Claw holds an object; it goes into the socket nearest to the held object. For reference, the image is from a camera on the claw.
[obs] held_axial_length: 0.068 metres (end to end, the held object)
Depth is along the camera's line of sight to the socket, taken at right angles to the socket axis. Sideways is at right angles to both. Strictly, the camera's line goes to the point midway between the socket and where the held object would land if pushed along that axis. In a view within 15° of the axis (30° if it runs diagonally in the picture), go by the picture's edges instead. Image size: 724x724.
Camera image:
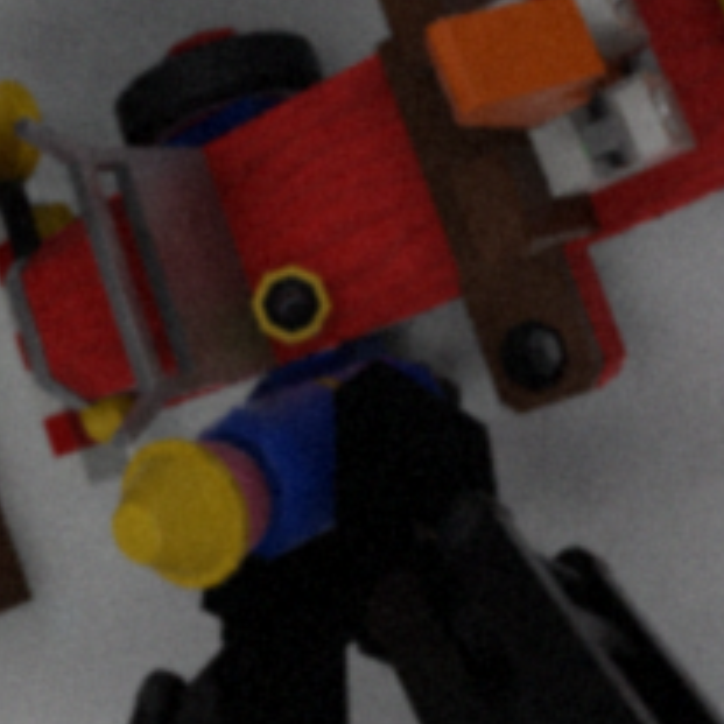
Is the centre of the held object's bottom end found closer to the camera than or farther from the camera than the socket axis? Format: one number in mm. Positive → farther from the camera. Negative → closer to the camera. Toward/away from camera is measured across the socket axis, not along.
2

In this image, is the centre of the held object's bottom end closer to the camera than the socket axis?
no
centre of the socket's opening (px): (533, 356)
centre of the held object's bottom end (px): (448, 394)
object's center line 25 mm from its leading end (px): (363, 434)
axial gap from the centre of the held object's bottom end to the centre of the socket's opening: 31 mm
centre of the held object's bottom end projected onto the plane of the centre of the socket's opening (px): (522, 356)
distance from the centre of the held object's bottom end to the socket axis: 2 mm
